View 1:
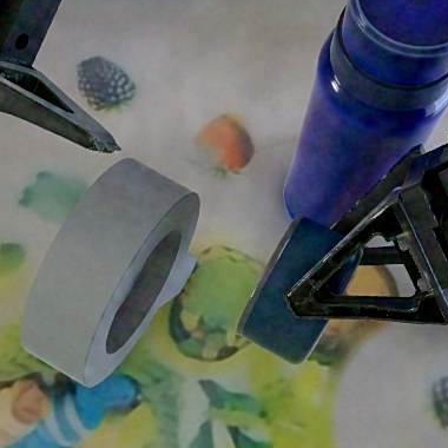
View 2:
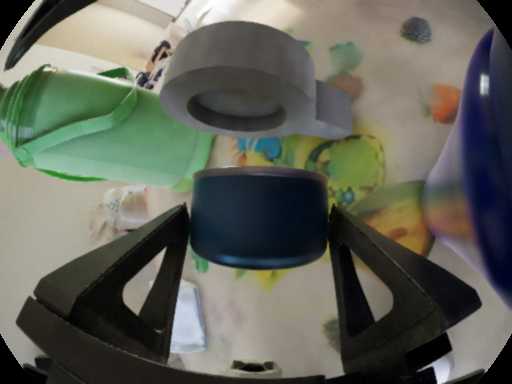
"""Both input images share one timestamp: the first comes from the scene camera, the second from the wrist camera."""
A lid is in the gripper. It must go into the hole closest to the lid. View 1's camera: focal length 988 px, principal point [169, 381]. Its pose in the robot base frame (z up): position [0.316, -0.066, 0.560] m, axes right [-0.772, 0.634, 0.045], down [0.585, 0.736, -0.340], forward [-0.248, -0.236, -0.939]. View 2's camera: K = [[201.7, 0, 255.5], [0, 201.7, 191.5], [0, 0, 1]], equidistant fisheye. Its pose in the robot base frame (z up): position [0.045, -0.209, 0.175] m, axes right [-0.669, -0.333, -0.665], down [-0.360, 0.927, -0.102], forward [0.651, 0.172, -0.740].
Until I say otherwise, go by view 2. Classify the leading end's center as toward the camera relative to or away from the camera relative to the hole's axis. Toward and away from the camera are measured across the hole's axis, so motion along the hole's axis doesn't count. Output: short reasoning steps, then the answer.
View 2: leading end at [260, 177], hole at [236, 114]
View 1: leading end at [266, 273], hole at [144, 292]
Let g be the gap along the axis, d the offset away from view 2's camera, and s the offset to the right in view 2
s ≈ 19.4 mm
In view 2 it looks 30.7 mm out along the axis: 0.91 g + 0.41 d - 0.03 s = 30.7
In view 1 it looks -40.6 mm across the axis (down is positive): 0.93 d - 0.36 s = -40.6
Solving: g = 50.7 mm, d = -36.1 mm
Answer: Toward
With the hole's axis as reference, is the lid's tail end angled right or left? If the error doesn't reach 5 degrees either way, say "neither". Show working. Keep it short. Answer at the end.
Leading end at [260, 177]
30 mm back along its center line: [258, 234]
If it were straight, that would be at [255, 234]
The difference has a component of 3.4 px right
At about 1.89 px/mm, that's 3.4 / 1.89 = 1.8 mm
Its tail end leans asin(1.8 / 30) = 3° that way, so its leading end points left
Answer: neither
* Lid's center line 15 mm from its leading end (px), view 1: [291, 286]
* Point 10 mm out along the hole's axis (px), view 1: [160, 301]
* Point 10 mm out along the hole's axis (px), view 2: [234, 126]
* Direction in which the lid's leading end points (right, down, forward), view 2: [0.03, -1.00, 0.05]
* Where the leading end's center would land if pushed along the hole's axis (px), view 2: [268, 93]
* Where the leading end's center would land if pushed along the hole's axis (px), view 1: [183, 226]
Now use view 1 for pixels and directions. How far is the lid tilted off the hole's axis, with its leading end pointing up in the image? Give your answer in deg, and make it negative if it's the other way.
-1
